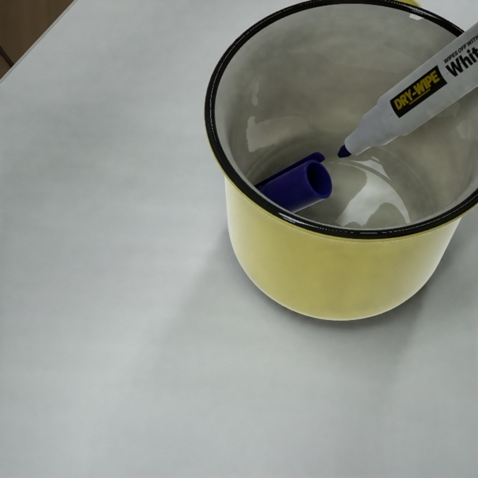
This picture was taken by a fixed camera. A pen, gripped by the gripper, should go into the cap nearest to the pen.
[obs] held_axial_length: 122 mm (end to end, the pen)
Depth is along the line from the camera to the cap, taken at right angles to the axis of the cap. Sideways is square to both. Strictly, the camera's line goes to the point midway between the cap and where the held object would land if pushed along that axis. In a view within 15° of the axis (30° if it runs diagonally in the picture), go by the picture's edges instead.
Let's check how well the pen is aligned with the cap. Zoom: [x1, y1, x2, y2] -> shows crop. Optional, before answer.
[280, 110, 420, 250]
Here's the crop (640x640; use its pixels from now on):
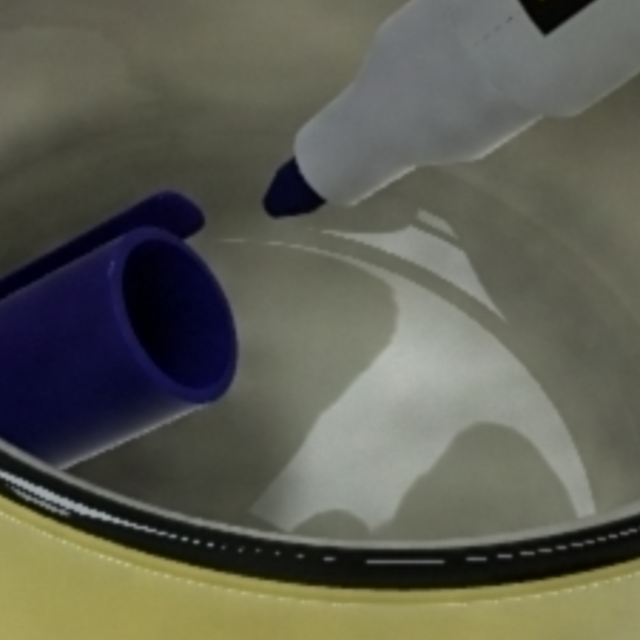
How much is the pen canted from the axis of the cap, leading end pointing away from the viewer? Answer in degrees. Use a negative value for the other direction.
7
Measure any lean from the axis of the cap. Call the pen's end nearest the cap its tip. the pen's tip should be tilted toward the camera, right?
yes
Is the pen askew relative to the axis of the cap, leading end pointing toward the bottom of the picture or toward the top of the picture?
Down
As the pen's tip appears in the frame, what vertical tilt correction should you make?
Tip tilted up
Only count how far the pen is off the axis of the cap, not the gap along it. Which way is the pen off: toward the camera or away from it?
Toward the camera, 1.4 mm.
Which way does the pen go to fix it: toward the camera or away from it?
Away from the camera, 1.4 mm.
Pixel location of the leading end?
(268, 209)
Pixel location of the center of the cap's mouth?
(177, 313)
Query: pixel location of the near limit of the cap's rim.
(135, 335)
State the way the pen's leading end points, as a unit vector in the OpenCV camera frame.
[-0.52, 0.37, 0.77]
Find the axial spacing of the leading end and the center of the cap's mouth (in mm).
13.1
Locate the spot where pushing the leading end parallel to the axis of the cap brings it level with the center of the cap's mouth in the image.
(145, 272)
